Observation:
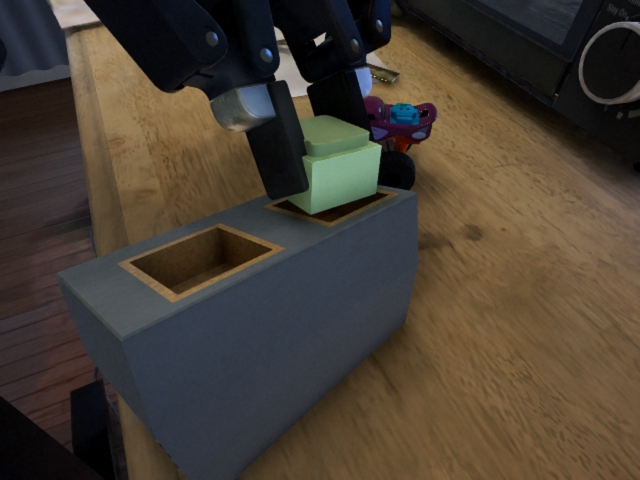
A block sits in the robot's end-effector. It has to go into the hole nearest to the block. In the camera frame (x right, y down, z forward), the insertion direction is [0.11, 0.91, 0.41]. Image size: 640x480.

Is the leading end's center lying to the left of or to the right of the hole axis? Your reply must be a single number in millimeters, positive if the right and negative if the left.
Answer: -4.0
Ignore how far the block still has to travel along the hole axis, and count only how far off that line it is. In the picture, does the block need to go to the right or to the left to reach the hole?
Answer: It needs to go to the right.
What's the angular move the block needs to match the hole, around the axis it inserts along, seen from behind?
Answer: 5.9 degrees counterclockwise
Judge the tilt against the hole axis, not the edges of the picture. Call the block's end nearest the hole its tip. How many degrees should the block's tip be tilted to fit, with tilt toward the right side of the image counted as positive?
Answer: 8.4°
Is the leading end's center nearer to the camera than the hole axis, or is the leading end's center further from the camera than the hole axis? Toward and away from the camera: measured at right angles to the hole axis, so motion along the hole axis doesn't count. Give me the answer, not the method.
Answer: Further
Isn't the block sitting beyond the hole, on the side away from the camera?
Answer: Yes
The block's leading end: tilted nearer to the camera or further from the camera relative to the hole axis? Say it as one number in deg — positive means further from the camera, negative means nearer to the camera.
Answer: 7.0
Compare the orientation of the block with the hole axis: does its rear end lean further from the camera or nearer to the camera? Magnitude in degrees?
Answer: Nearer, 7.0°
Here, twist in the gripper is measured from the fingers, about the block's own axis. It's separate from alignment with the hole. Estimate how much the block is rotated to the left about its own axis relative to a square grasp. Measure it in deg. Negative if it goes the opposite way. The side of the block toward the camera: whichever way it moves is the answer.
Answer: 9.0
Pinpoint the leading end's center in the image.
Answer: [318, 188]
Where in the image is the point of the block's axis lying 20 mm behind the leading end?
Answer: [320, 138]
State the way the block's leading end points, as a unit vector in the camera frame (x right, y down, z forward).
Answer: [-0.05, 0.86, 0.52]
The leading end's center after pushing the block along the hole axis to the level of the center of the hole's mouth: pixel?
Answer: [319, 199]
